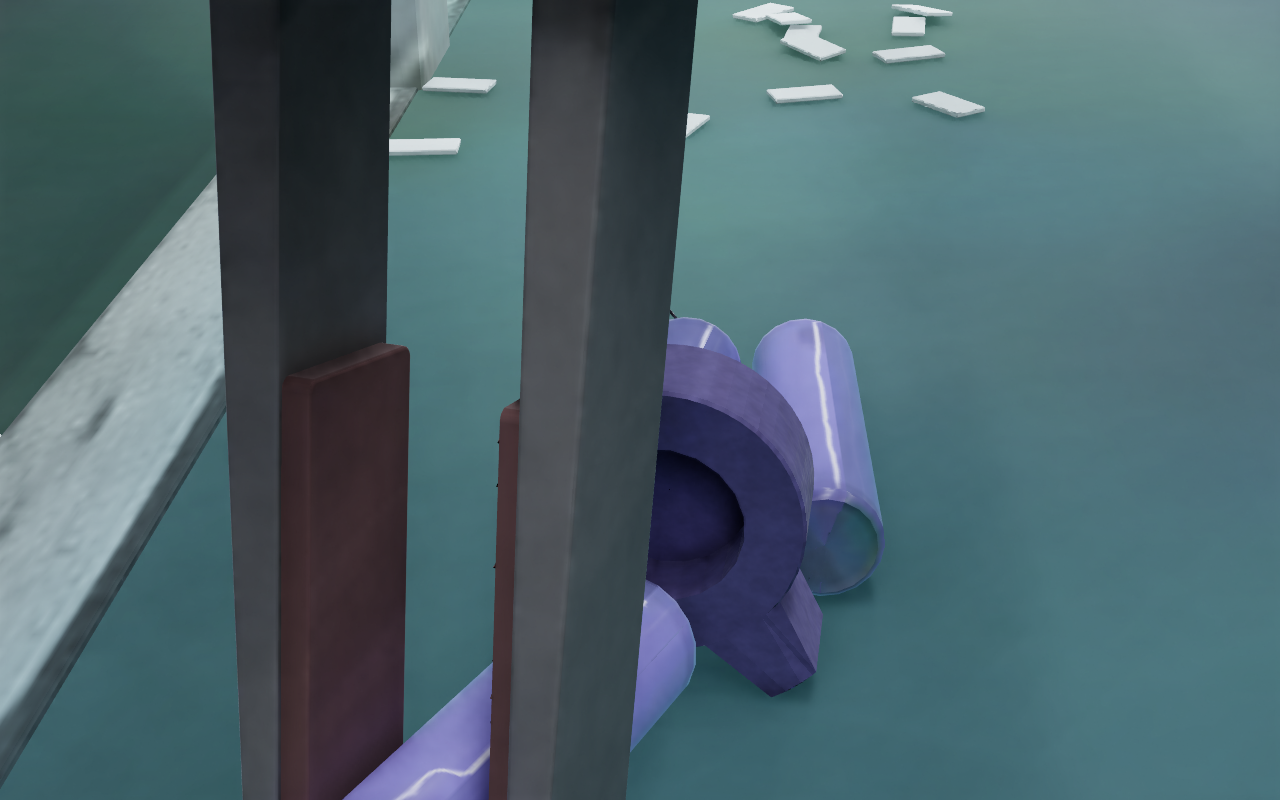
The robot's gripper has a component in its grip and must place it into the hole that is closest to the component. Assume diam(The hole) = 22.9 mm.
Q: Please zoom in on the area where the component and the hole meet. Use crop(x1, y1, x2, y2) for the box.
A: crop(320, 240, 880, 800)
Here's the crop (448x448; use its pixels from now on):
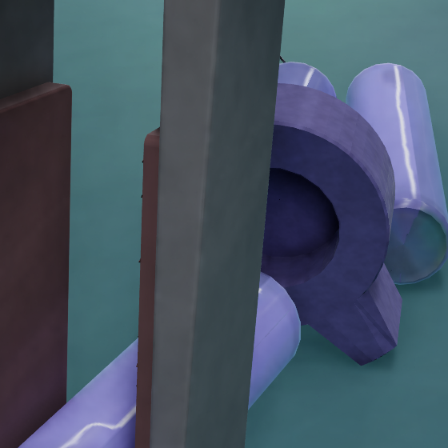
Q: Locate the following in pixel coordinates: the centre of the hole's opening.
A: (271, 228)
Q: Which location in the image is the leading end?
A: (247, 318)
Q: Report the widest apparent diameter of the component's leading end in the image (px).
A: 119
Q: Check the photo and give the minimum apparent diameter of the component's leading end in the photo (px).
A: 99
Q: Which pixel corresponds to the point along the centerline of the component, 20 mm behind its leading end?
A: (193, 375)
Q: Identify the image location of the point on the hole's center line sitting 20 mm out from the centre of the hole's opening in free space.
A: (253, 290)
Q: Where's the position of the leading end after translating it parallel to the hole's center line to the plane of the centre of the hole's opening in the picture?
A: (272, 231)
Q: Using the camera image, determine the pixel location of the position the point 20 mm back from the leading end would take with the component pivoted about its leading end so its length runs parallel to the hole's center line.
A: (226, 394)
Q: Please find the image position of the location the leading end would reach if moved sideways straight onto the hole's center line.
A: (246, 316)
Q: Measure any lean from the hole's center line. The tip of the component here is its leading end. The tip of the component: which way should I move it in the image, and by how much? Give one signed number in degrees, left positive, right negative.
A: 15°
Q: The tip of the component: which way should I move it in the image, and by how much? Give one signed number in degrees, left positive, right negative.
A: 15°
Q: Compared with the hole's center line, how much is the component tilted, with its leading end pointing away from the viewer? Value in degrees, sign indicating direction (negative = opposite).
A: 3
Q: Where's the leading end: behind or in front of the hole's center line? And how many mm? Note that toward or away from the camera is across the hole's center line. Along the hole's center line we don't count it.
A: 0 mm
